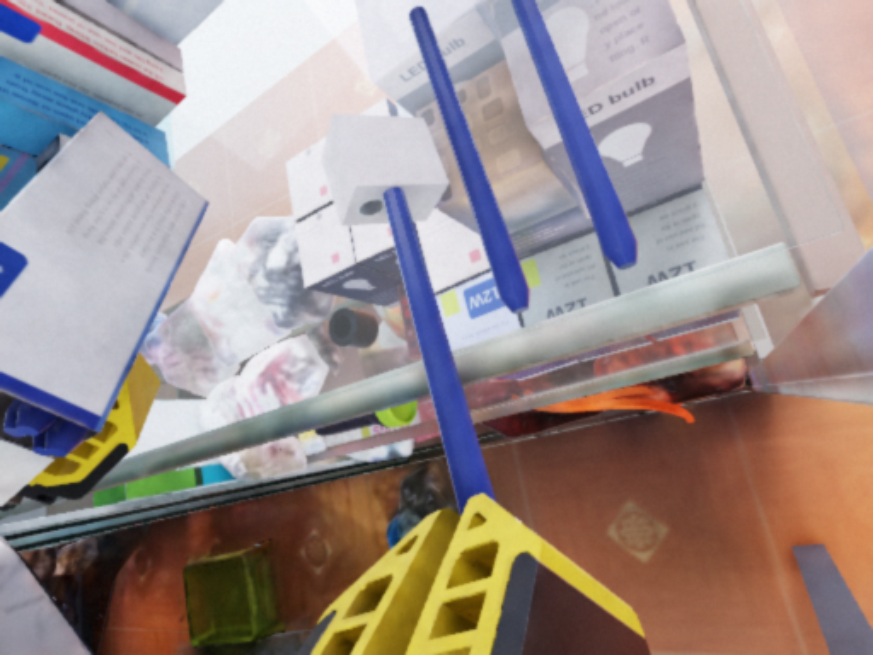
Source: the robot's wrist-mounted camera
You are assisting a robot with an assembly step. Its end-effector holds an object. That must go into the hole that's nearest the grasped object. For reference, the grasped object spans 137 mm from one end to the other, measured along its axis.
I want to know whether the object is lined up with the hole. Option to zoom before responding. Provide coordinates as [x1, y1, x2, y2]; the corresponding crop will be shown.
[320, 120, 500, 300]
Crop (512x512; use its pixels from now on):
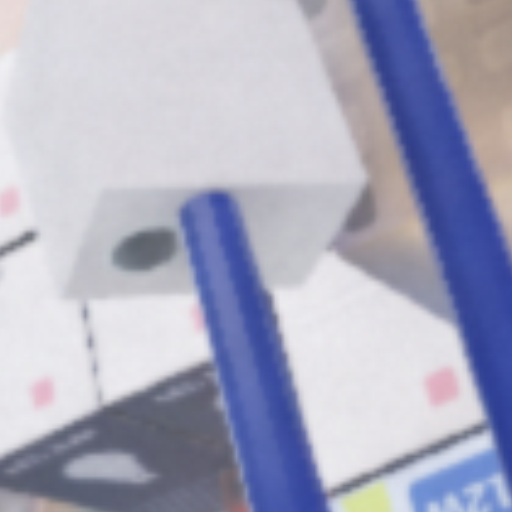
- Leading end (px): (208, 213)
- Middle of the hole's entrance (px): (146, 250)
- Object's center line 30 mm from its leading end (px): (261, 407)
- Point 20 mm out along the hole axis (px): (190, 381)
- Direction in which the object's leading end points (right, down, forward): [-0.24, -0.87, 0.43]
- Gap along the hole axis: 2.0 mm
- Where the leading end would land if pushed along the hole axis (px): (203, 200)
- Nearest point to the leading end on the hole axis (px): (150, 263)

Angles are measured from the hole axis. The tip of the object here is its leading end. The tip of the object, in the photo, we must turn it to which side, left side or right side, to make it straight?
left

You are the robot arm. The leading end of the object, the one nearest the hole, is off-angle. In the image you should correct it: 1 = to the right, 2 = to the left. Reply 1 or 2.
2

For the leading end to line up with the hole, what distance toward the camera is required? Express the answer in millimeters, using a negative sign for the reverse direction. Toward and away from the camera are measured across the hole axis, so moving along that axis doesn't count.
-6.6

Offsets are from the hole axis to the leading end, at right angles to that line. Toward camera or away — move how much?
6.6 mm away from the camera.

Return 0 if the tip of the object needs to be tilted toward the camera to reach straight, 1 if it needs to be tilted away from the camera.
0

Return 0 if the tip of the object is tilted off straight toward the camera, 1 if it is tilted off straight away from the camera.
1
